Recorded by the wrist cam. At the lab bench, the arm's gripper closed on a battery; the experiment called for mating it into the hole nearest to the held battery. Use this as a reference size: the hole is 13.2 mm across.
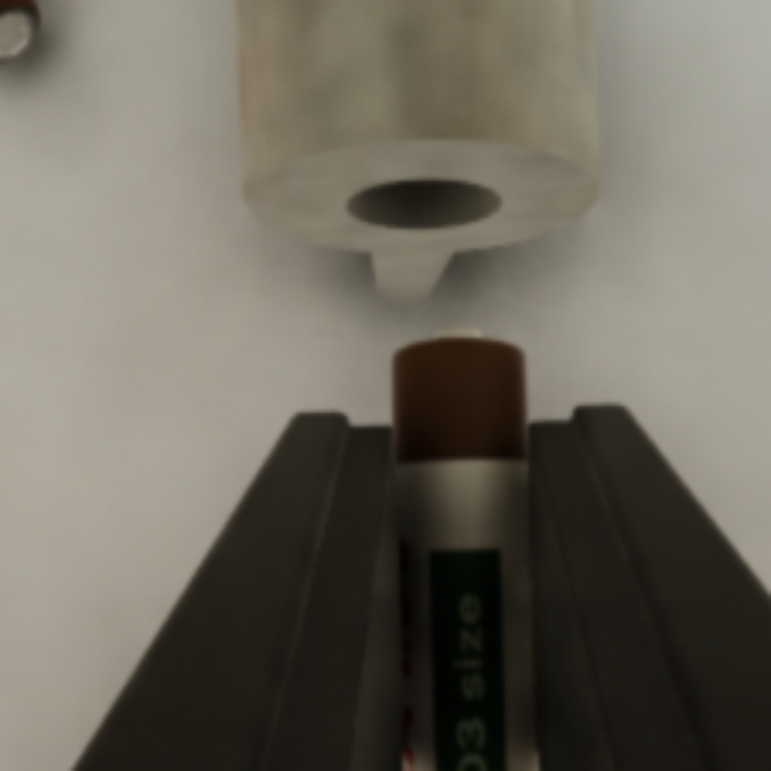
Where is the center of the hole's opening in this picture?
[424, 206]

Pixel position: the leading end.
[457, 332]

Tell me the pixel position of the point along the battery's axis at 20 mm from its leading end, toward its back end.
[465, 600]

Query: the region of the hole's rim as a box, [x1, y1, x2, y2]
[346, 179, 502, 229]

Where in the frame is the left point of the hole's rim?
[346, 208]

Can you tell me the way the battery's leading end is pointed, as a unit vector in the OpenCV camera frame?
[-0.03, -1.00, 0.03]

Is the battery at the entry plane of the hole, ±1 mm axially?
No

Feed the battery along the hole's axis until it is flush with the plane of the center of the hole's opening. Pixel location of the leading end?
[450, 162]

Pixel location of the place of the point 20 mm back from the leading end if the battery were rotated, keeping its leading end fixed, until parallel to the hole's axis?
[469, 599]

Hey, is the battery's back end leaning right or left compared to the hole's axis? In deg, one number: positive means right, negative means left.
-0.8

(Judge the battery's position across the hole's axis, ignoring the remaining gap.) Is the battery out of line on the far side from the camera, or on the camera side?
On the camera side, 10 mm.

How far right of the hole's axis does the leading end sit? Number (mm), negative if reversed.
2

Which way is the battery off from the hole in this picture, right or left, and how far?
Right, 2 mm
